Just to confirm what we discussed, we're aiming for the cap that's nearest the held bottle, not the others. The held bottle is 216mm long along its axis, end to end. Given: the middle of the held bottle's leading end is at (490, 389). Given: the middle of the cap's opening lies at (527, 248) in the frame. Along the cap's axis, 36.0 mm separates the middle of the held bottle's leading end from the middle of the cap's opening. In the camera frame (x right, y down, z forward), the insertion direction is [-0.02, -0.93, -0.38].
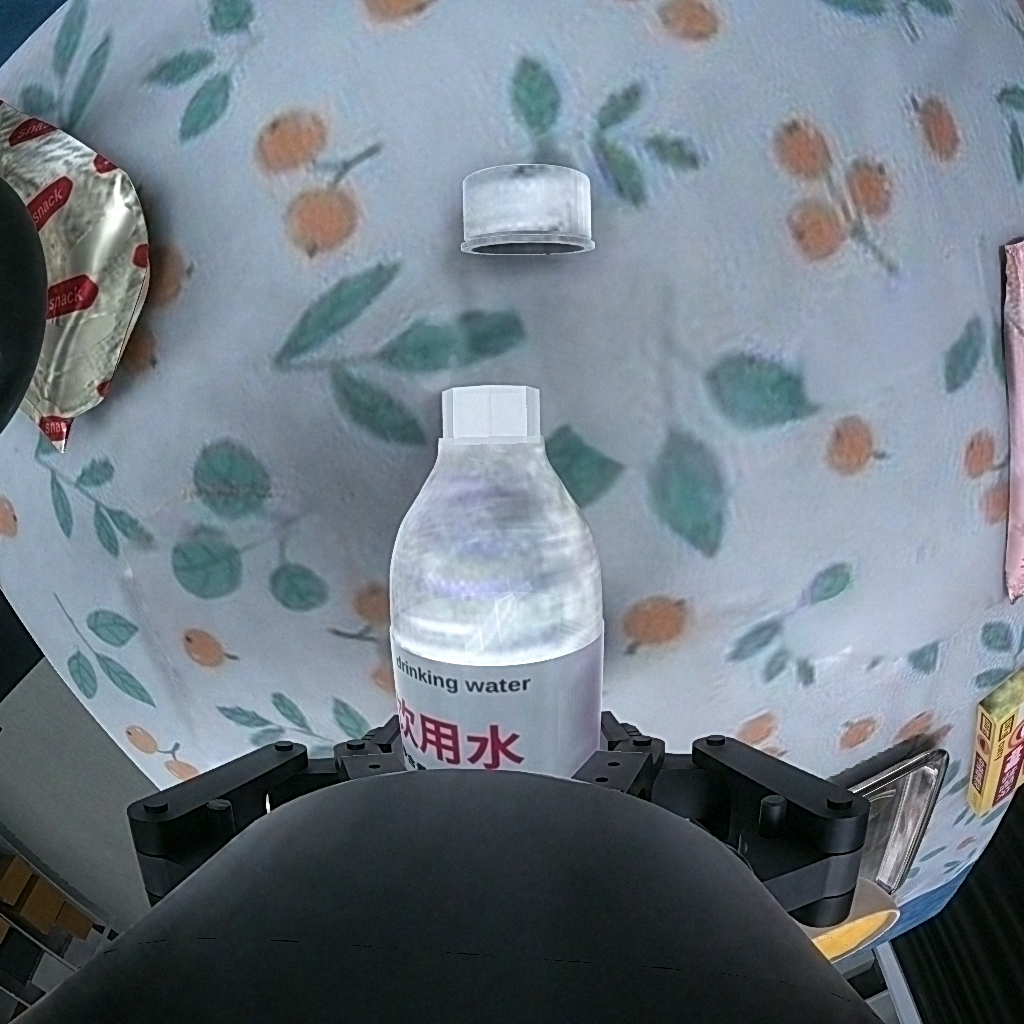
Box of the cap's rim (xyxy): [472, 242, 584, 254]
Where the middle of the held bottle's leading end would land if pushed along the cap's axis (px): (486, 253)
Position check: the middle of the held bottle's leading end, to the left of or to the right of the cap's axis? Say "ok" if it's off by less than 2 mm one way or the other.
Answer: Left
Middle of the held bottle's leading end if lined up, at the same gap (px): (530, 394)
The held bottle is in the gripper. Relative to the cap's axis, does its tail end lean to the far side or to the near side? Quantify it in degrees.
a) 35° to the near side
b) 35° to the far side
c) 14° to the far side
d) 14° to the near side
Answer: d
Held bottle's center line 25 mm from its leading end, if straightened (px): (493, 479)
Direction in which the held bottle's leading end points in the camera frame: [-0.02, -0.99, -0.14]
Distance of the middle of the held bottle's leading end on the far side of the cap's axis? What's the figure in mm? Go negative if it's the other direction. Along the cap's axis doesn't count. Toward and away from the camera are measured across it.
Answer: 8.9
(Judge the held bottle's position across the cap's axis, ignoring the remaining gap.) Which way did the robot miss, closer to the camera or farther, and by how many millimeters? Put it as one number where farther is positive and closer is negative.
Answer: +8.9 mm
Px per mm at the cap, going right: 4.2
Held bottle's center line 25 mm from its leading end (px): (492, 484)
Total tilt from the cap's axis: 14°
